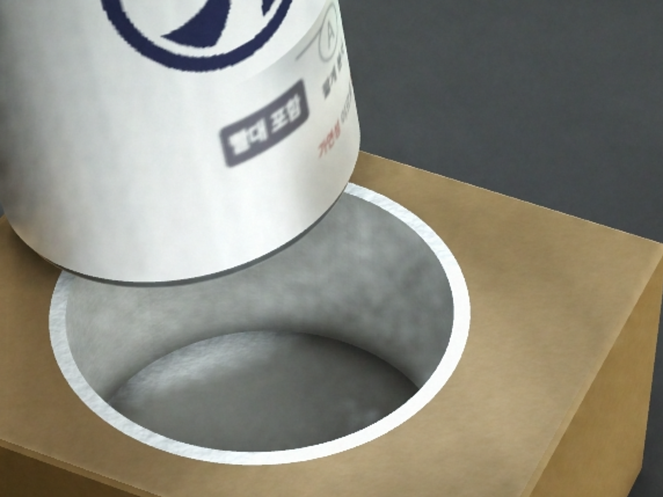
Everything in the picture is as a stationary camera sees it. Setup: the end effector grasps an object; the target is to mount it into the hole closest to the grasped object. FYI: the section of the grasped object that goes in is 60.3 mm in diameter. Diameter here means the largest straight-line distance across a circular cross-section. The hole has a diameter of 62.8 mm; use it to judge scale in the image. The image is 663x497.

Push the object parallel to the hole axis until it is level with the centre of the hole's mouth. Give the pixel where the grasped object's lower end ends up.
[185, 207]
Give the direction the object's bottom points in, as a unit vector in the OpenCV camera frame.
[0.10, 0.70, 0.71]
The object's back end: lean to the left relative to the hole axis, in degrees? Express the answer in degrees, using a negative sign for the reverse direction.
7.2
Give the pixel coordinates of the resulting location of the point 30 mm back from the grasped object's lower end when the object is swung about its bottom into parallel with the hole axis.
[172, 24]
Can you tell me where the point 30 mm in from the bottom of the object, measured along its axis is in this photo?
[148, 25]
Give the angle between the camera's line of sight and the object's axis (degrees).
50.0°
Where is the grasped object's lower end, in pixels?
[182, 167]
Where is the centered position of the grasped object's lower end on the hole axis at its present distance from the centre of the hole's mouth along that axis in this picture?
[258, 268]
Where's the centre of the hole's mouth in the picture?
[260, 308]
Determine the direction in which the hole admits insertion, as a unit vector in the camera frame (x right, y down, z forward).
[-0.02, 0.71, 0.71]
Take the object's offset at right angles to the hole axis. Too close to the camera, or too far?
Too far.
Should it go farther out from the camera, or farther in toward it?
Farther in toward the camera, 25.3 mm.
